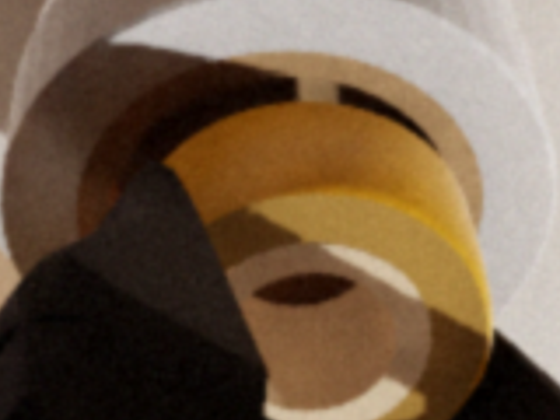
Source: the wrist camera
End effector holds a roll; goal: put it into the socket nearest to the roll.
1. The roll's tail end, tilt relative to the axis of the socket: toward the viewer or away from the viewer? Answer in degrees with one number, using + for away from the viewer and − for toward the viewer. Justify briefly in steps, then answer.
If it were straight, the roll would be seen about 44° from end-on
It's seen about 38° from end-on
Its tail end leans 44 - 38 = 6° toward the viewer, so its leading end points away from the viewer
So: -6

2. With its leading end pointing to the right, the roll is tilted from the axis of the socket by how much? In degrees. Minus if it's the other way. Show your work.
Leading end at (299, 242)
10 mm back along its center line: (305, 294)
If it were straight, that would be at (304, 302)
The difference has a component of 1.2 px to the right
At about 8.33 px/mm, that's 1.2 / 8.33 = 0.1 mm
Its tail end leans asin(0.1 / 10) = 1° that way, so its leading end points to the left
So: -1
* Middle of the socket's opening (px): (280, 212)
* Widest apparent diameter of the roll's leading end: 343 px
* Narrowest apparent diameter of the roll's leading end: 280 px
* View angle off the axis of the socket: 43°
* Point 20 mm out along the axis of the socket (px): (288, 332)
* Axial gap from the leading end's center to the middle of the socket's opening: 5.5 mm
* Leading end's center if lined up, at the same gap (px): (282, 243)
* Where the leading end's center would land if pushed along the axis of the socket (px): (297, 211)
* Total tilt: 7°
